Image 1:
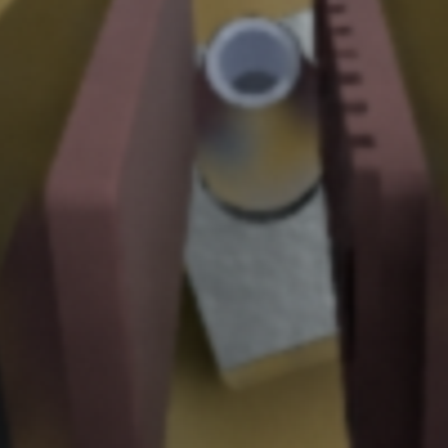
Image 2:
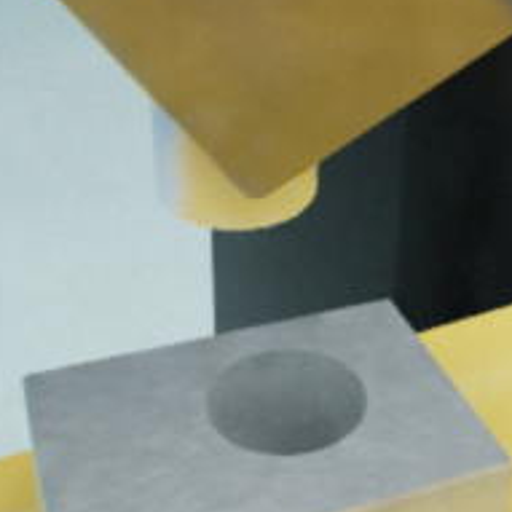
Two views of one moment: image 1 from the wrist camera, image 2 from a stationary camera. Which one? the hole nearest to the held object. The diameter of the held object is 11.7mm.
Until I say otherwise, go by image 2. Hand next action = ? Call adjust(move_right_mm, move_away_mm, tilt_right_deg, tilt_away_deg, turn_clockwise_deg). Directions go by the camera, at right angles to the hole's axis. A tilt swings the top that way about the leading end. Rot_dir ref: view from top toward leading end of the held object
adjust(3.9, 0.7, 0, 1, 0)
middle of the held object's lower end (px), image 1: (260, 147)
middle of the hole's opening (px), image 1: (261, 159)
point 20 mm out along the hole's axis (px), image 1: (252, 108)
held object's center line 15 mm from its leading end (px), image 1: (256, 100)
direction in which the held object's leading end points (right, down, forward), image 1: [0.02, 0.19, 0.98]
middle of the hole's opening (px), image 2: (287, 398)
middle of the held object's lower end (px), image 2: (237, 190)
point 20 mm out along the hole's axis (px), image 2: (289, 191)
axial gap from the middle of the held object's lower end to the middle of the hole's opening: 2.05 cm
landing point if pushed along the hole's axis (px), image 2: (240, 406)
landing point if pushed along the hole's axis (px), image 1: (268, 195)
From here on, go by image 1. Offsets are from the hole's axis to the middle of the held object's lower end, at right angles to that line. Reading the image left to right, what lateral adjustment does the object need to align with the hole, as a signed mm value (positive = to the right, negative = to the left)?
-0.8 mm
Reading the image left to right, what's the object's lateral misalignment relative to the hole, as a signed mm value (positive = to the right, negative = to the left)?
+0.8 mm
